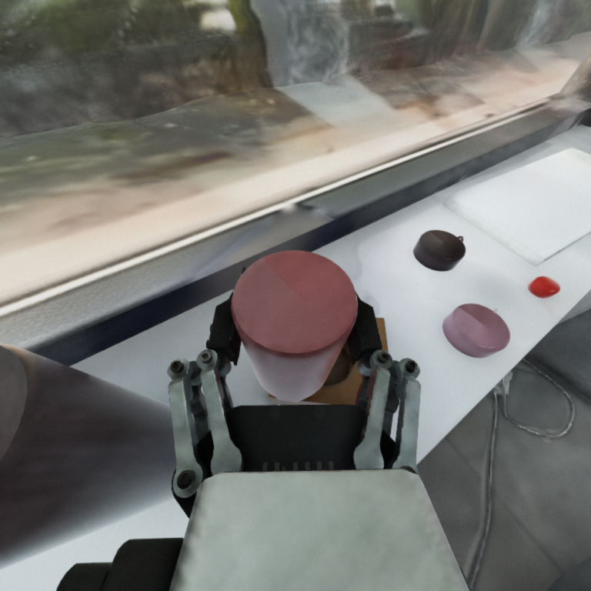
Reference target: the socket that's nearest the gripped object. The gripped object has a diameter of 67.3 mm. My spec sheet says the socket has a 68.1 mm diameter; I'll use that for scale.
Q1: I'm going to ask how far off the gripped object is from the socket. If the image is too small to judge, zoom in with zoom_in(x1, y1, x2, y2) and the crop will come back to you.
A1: zoom_in(160, 240, 420, 500)
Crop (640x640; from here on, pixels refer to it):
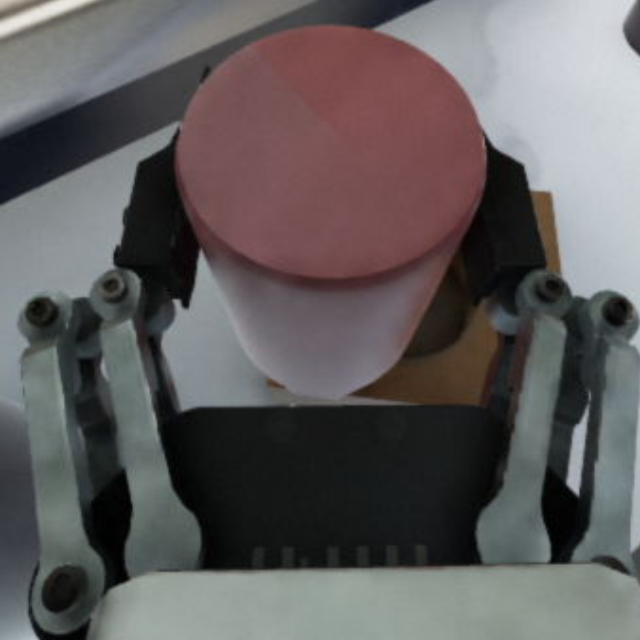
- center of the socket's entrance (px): (403, 278)
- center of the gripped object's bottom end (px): (324, 318)
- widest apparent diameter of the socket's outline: 156 px
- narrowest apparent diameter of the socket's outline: 144 px
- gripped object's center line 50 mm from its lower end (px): (326, 273)
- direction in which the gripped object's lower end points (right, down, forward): [-0.02, 0.57, 0.82]
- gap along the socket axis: 13.6 mm
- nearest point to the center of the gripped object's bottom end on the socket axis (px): (407, 267)
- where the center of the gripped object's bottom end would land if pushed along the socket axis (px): (324, 328)
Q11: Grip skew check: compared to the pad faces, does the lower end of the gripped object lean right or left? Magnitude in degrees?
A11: 0 degrees
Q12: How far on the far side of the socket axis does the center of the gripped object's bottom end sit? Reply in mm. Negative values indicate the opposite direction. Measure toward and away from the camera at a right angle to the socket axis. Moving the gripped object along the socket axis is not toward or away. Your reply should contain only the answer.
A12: -28.5
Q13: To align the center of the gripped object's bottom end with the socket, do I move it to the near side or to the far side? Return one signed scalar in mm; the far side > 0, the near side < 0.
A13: 28.5
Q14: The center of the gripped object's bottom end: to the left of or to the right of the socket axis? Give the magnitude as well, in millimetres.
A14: left, 30.0 mm
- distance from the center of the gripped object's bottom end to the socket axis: 41.4 mm
